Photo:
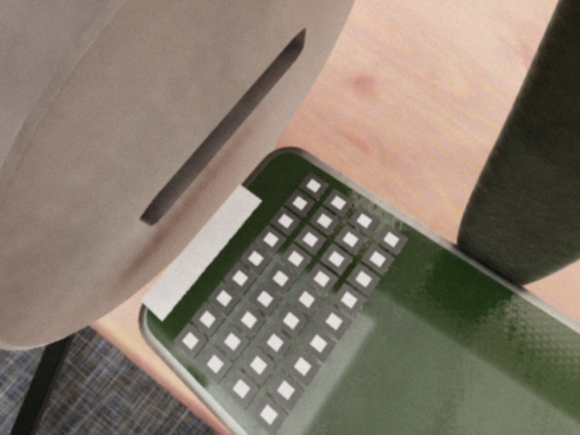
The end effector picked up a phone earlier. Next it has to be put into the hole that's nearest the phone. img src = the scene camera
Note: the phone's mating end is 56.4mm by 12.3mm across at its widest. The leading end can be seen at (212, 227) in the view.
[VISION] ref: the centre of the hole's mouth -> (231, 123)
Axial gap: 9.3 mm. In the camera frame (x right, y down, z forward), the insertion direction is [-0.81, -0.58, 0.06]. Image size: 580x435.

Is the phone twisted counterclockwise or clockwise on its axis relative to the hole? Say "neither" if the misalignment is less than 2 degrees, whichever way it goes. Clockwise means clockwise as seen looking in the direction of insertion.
neither
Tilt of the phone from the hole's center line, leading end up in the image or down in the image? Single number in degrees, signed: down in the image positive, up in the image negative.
+1
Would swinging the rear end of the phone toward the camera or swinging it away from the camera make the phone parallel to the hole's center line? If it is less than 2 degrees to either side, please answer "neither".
Away
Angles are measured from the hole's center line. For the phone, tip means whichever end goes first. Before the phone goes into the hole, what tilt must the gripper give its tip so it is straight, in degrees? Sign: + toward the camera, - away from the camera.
+15°
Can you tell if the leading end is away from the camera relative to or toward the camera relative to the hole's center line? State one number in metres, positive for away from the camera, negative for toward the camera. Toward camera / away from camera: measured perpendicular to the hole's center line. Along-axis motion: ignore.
+0.0097
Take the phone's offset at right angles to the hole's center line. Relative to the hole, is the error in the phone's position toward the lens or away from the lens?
Away from the lens
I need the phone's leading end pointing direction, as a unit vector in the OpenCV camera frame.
[-0.81, -0.50, 0.31]
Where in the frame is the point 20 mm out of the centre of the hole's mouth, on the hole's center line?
(301, 173)
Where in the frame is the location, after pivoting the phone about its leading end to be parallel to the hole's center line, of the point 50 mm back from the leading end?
(381, 352)
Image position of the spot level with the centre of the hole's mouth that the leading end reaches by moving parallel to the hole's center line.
(181, 204)
